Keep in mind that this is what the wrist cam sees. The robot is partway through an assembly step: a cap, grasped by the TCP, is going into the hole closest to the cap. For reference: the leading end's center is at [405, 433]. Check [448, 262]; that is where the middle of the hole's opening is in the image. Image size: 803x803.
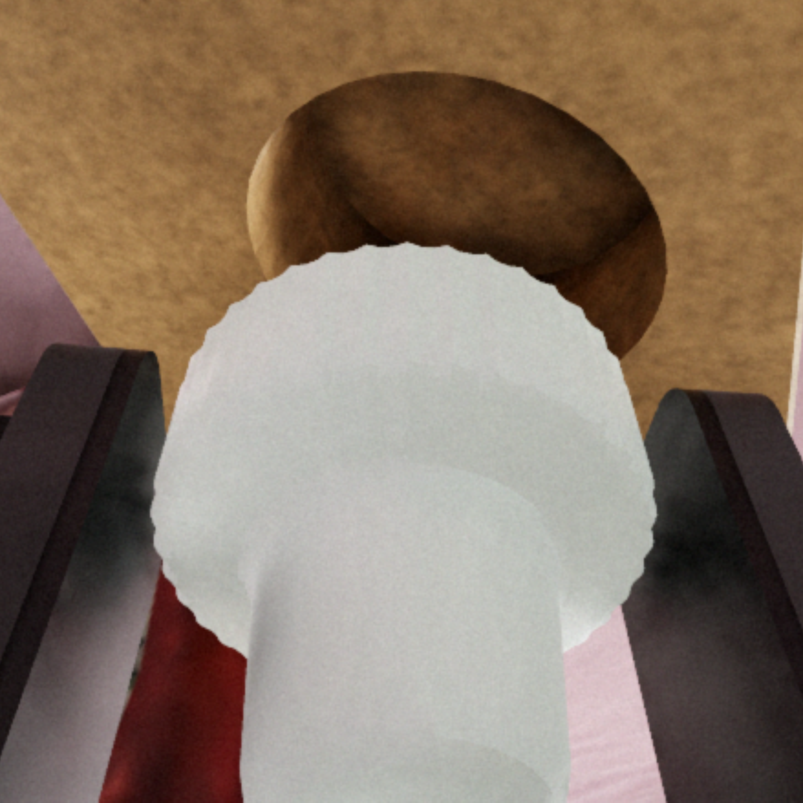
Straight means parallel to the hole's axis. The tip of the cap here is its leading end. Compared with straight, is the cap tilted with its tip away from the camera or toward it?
It's tilted with its tip away from the camera.
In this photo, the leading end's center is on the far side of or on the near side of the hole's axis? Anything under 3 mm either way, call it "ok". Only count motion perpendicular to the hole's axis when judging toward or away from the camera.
far side
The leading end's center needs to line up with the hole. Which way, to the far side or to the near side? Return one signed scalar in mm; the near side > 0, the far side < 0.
+5
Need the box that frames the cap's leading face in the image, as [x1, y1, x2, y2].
[180, 239, 627, 579]
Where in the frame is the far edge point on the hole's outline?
[410, 388]
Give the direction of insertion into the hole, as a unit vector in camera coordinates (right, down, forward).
[0.22, -0.71, 0.67]
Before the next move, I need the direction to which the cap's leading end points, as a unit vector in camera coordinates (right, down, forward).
[-0.02, -0.57, 0.82]
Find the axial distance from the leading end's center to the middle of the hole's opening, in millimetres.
17
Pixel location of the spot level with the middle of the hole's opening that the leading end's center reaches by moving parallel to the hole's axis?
[445, 302]
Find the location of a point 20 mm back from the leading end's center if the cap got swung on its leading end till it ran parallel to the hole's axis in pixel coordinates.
[340, 645]
